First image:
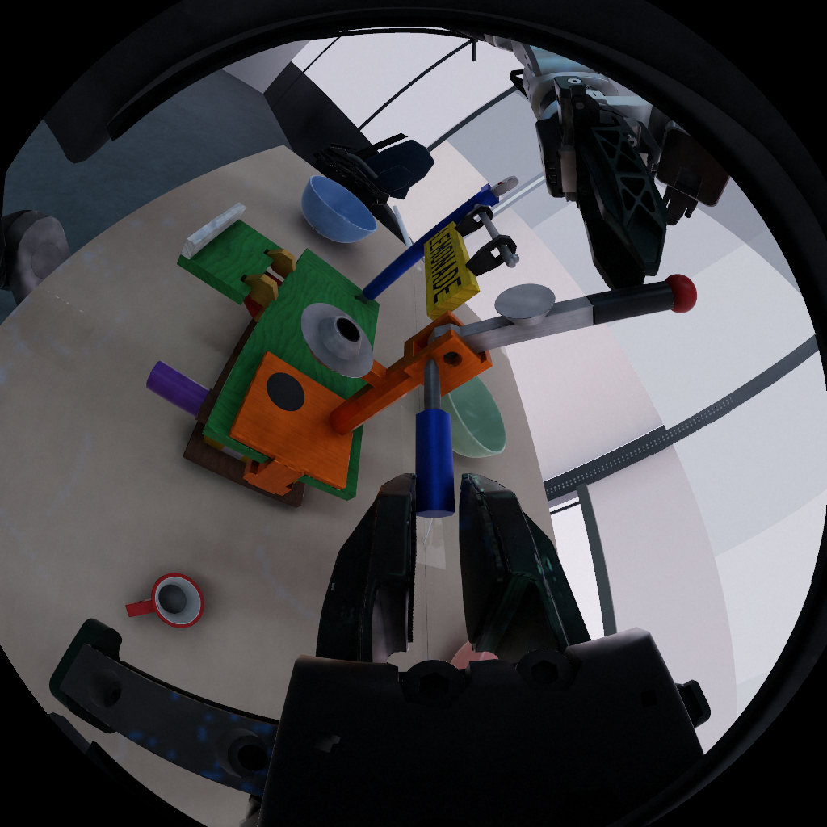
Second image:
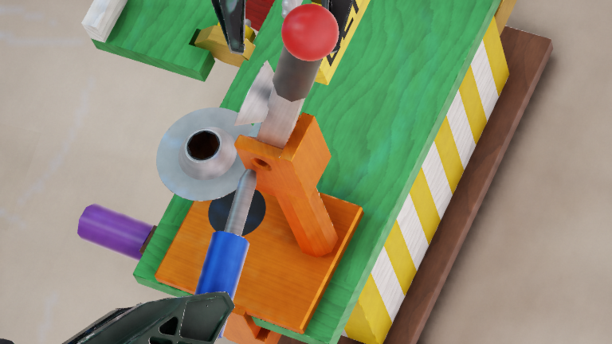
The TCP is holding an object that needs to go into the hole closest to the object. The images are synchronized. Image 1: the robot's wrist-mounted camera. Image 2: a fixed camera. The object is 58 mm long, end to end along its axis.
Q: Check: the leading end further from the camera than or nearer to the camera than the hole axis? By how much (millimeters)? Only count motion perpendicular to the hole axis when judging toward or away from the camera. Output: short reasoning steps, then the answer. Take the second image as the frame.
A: The second image: leading end at (251, 170), hole at (261, 164)
The first image: leading end at (431, 361), hole at (451, 359)
Let g be the gap along the axis, d the offset away from the second image's camera, and s the offset to the right in the second image
s ≈ -2.0 mm
In the second image it looks 3.4 mm out along the axis: 0.94 g + 0.33 d = 3.4
In the first image it looks -8.0 mm across the axis (right is positive): -0.98 d + 0.18 s = -8.0
Solving: g = 0.9 mm, d = 7.8 mm
Final answer: Further, 7.8 mm
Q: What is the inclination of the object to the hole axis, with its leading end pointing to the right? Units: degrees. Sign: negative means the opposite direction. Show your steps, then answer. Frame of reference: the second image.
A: Leading end at (251, 170)
30 mm back along its center line: (226, 253)
If it were straight, that would be at (213, 246)
The difference has a component of 15.3 px to the right
At about 2.99 px/mm, that's 15.3 / 2.99 = 5.1 mm
Its back end leans asin(5.1 / 30) = 10° that way, so its leading end points to the left
Final answer: -10
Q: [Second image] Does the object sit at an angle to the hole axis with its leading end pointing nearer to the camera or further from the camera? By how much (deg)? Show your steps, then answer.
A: If it were straight, the object would be seen about 71° from end-on
It's seen about 74° from end-on
Its back end leans 74 - 71 = 3° further from the camera, so its leading end points nearer to the camera
Final answer: Nearer, 3°
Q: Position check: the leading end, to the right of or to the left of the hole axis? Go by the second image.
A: Left
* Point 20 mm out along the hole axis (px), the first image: (455, 397)
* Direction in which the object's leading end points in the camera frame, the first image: [0.01, -0.88, 0.48]
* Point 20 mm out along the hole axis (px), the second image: (235, 214)
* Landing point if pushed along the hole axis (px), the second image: (252, 168)
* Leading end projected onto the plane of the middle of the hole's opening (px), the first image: (431, 360)
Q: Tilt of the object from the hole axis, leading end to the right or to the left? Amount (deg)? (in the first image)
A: Right, 1°
